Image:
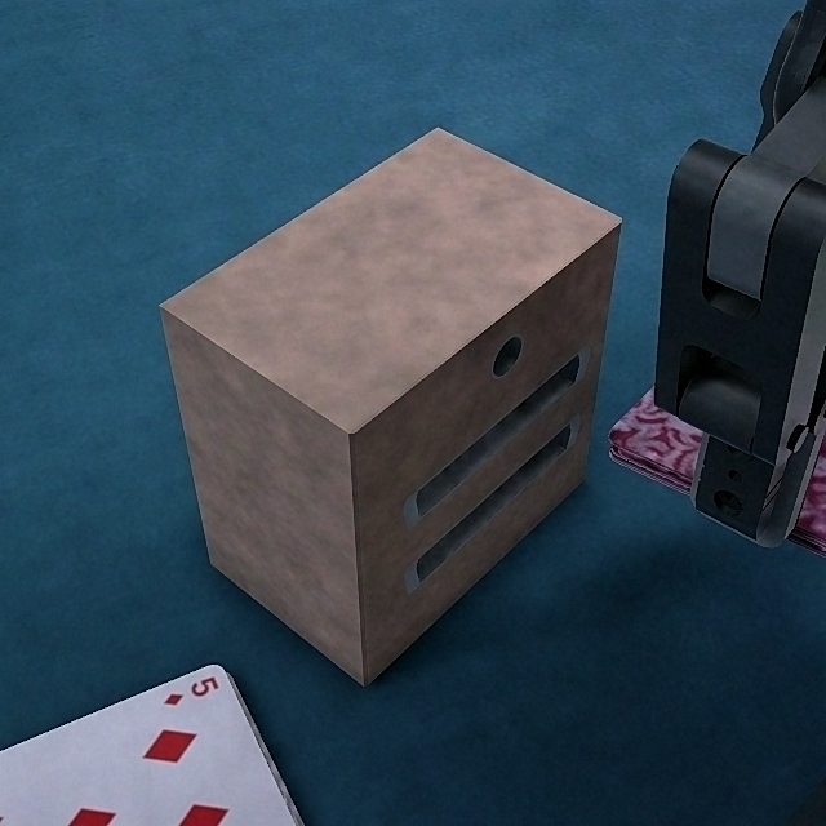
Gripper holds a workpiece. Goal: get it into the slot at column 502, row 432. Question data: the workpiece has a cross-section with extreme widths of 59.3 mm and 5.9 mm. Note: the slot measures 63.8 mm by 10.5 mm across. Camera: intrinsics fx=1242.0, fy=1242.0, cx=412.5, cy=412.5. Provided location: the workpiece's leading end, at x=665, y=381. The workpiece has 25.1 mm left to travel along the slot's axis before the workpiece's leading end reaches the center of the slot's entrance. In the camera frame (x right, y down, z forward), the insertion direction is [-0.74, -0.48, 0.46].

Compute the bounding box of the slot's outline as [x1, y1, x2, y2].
[416, 359, 579, 512]
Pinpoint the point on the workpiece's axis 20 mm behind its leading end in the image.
x=739, y=411
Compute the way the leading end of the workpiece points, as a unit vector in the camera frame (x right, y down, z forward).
[-0.78, -0.37, 0.51]
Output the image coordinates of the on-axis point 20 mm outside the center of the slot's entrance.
x=567, y=473
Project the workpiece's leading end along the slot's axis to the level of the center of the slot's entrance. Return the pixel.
x=582, y=335
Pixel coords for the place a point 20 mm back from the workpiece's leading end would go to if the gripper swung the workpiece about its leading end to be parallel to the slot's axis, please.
x=736, y=421
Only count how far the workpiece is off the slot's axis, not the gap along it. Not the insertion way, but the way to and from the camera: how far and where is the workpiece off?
11.8 mm too far from the camera
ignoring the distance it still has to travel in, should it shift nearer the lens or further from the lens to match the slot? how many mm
nearer the lens, 11.8 mm
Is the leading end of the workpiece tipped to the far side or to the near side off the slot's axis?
Far side
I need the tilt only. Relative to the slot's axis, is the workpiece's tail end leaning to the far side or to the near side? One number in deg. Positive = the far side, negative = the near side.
-3
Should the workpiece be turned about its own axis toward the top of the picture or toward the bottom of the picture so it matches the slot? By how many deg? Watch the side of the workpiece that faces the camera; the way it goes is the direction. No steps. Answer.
1° down
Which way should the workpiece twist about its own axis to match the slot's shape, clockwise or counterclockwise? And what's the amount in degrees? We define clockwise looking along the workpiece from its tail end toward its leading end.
1° counterclockwise
